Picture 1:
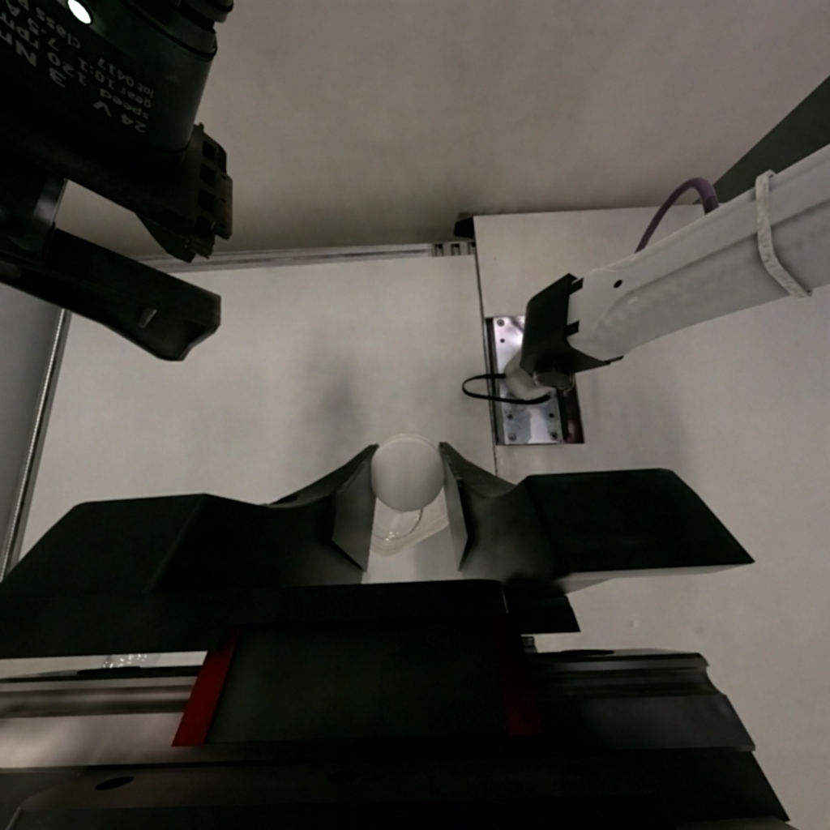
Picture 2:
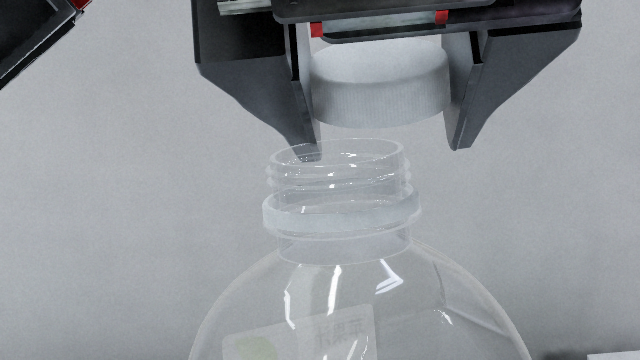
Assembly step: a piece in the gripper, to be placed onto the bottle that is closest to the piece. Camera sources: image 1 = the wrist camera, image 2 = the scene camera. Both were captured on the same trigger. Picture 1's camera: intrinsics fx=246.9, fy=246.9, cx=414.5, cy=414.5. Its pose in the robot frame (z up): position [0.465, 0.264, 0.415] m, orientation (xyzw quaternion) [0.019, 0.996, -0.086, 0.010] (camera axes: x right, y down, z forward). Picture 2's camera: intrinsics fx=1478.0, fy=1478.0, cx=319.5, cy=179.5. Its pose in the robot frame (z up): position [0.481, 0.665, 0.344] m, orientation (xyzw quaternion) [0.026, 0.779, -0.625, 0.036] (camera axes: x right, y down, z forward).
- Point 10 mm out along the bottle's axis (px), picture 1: (385,513)

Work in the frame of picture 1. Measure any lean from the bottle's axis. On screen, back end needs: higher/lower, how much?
Higher, 11°

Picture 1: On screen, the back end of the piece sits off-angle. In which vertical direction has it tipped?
Down
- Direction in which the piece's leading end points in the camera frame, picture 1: [0.01, -0.02, 1.00]
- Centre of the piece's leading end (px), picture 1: (407,468)
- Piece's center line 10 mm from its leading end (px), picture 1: (406,473)
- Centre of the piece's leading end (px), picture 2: (379,102)

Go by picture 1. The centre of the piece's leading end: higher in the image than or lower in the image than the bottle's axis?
Higher

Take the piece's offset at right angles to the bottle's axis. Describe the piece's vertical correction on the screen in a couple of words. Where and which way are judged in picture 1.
Move it down
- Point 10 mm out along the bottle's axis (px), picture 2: (333,113)
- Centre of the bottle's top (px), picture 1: (387,509)
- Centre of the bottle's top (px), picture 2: (336,151)
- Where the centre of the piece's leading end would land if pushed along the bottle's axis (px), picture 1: (408,468)

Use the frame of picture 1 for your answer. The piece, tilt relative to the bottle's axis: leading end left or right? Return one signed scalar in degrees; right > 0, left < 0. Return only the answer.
-1
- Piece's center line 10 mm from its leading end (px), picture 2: (376,67)
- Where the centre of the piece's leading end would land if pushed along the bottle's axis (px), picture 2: (381,131)
